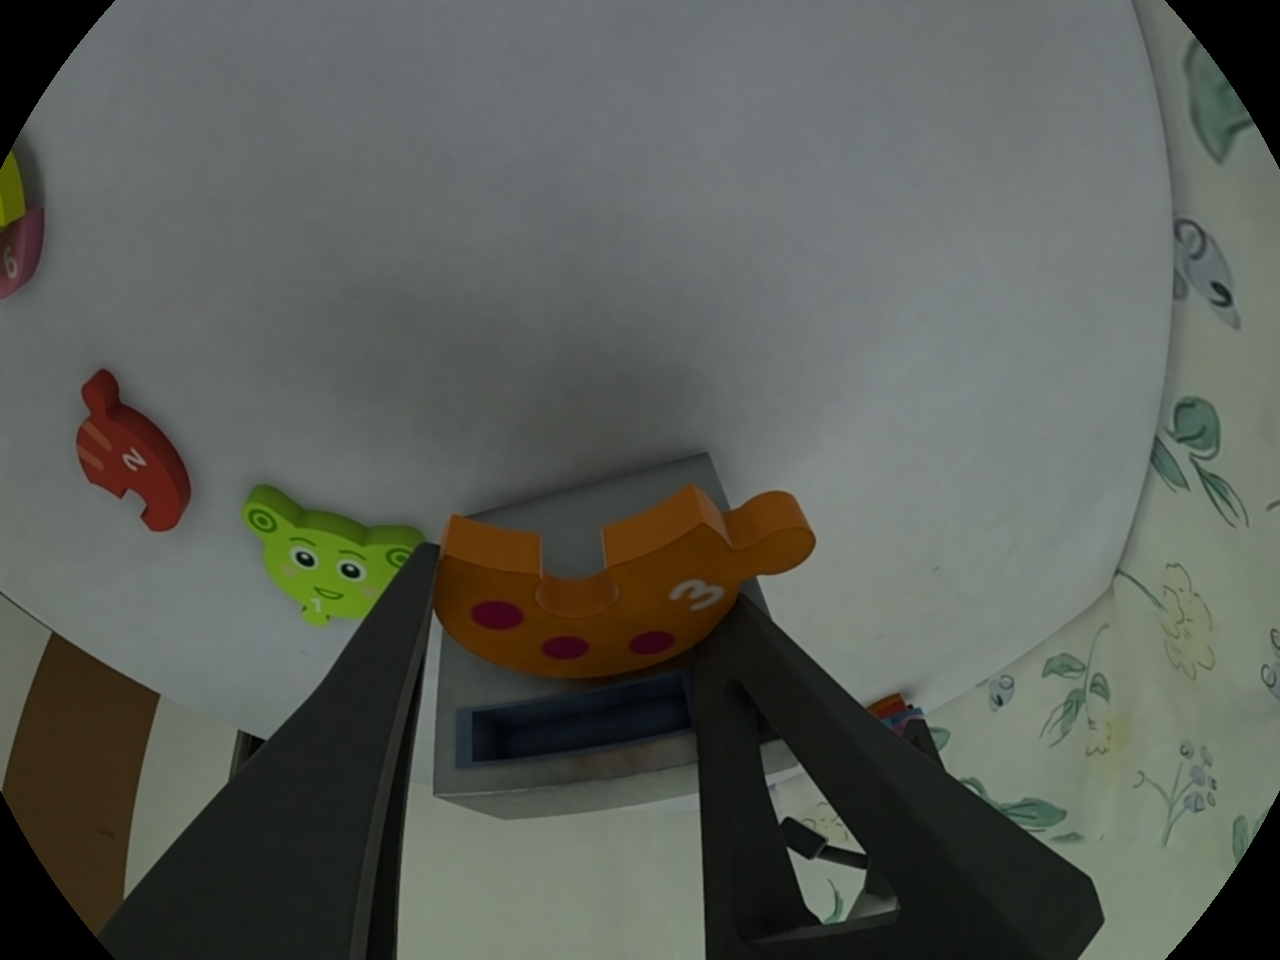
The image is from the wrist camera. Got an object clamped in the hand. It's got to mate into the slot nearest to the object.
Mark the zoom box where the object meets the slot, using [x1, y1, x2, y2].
[330, 370, 920, 960]
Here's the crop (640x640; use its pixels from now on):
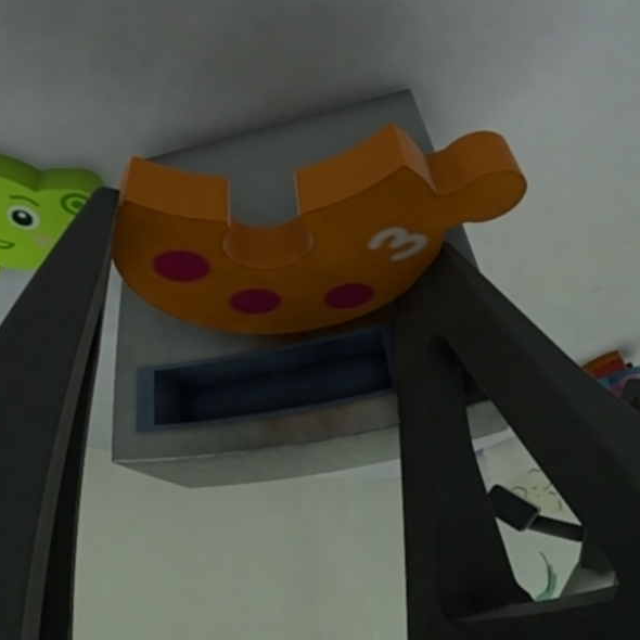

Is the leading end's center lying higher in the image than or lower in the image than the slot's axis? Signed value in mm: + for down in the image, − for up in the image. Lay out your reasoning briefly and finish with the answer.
Leading end at (320,309), slot at (263,382)
Gap along the axis ≈ 2.2 mm
Pushed straight in, it lands at (323,313)
Its miss has a component of 66.1 px up in the image
Scale that way ≈ 4.91 px/mm
Offset = 66.1 / 4.91 = 13.5 mm
Final answer: -13.5

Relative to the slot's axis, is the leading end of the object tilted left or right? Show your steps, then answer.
Leading end at (320,309)
30 mm back along its center line: (265,218)
If it were straight, that would be at (271,219)
The difference has a component of 5.8 px left
At about 6.73 px/mm, that's 5.8 / 6.73 = 0.9 mm
Its tail end leans asin(0.9 / 30) = 2° that way, so its leading end points right
Final answer: right

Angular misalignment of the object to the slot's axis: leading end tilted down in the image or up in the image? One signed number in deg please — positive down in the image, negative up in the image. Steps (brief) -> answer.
Leading end at (320,309)
30 mm back along its center line: (265,218)
If it were straight, that would be at (271,219)
The difference has a component of 2.0 px up in the image
At about 5.78 px/mm, that's 2.0 / 5.78 = 0.3 mm
Its tail end leans asin(0.3 / 30) = 1° that way, so its leading end points down in the image
Final answer: 1
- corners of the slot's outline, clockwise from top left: (154,370), (380,328), (393,387), (153,425)
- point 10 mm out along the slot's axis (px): (244,364)
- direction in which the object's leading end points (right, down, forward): [0.24, 0.70, 0.67]
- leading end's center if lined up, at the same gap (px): (259,379)
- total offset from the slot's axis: 17.3 mm
